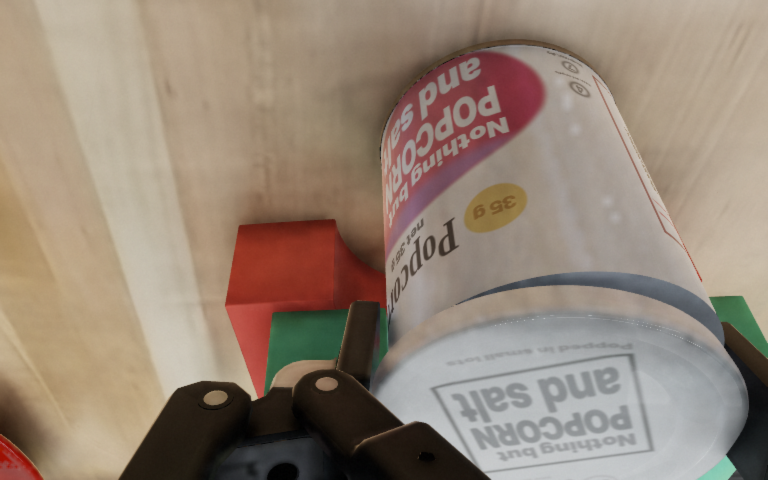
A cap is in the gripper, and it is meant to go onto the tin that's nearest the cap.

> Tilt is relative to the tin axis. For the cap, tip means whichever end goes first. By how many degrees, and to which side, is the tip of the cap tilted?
4° to the right
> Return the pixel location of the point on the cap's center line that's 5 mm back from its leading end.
(547,425)
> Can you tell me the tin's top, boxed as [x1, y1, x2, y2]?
[390, 271, 724, 453]
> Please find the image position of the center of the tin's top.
(552,378)
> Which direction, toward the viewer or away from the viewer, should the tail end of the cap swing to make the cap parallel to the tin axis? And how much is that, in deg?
away, 5°
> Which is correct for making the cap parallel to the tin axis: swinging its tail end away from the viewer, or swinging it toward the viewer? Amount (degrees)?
away, 5°
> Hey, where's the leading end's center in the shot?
(544,406)
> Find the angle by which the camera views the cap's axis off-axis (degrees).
57°
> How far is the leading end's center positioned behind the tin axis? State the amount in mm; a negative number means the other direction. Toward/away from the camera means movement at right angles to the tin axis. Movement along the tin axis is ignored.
0.6
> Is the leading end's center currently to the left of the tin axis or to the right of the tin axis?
left
